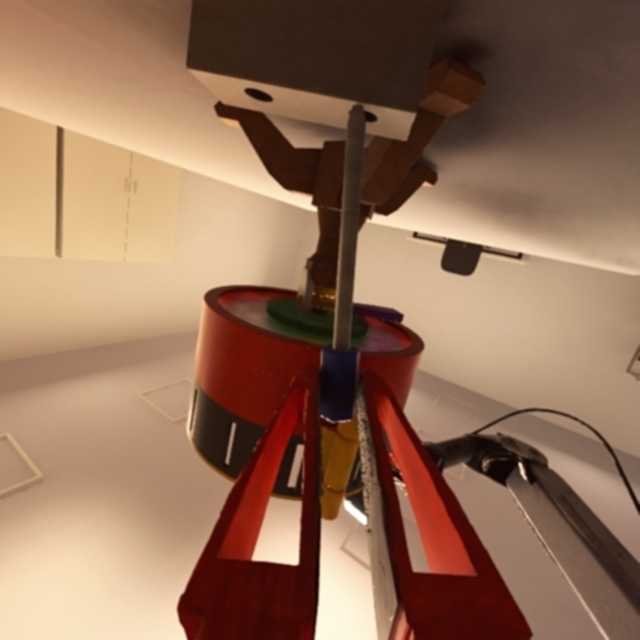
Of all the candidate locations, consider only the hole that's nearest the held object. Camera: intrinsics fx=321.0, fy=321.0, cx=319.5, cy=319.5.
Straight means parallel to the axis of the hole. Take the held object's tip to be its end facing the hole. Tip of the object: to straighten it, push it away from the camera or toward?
Toward
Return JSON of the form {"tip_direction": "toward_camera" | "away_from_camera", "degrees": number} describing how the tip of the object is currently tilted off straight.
{"tip_direction": "away_from_camera", "degrees": 3}
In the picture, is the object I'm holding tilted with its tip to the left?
Yes
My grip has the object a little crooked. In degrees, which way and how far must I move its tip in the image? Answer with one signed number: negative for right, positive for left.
-10°
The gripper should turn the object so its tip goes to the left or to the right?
So the tip goes to the right.
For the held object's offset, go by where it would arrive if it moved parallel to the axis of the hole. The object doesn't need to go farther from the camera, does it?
Yes, it does.
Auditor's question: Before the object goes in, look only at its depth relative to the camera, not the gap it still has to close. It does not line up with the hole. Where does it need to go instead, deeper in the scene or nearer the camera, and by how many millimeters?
Deeper in the scene, 9.1 mm
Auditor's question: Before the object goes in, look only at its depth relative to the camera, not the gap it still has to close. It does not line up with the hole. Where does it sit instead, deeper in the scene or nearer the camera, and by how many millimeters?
Nearer the camera, 9.1 mm
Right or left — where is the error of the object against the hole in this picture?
Left
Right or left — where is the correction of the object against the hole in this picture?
Right
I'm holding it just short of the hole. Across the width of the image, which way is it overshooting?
To the left.
